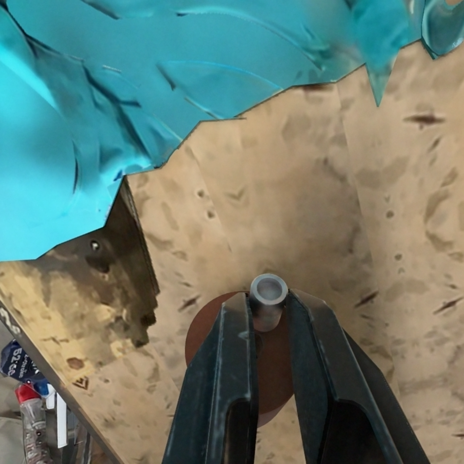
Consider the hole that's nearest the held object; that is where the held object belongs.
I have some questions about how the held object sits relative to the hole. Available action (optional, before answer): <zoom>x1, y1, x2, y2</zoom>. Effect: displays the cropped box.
<zoom>200, 270, 310, 380</zoom>
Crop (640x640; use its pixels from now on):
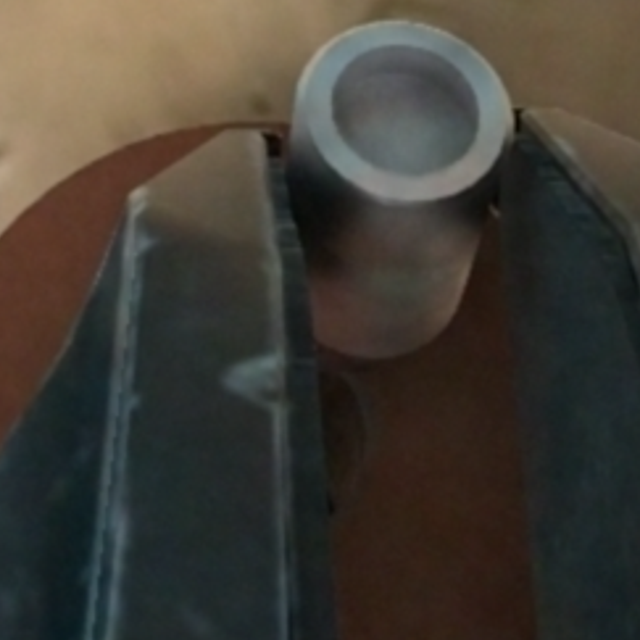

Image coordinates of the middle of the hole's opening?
(269, 432)

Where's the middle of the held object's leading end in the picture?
(343, 367)

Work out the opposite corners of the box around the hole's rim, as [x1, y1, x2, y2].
[172, 338, 366, 534]

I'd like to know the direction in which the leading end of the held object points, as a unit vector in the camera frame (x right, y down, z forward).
[-0.03, 0.66, 0.75]

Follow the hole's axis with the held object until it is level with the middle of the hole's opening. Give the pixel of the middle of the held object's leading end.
(335, 396)

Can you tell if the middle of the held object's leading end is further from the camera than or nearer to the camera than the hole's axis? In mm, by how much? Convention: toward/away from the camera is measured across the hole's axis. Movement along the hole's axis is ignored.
4 mm further

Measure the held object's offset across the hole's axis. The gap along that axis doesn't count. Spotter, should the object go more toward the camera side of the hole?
Yes

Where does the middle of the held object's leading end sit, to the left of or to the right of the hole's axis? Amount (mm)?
4 mm right

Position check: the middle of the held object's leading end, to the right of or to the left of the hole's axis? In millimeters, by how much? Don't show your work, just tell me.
4 mm right

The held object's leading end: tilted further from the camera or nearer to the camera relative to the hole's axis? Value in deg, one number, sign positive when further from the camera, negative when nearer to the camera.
-1
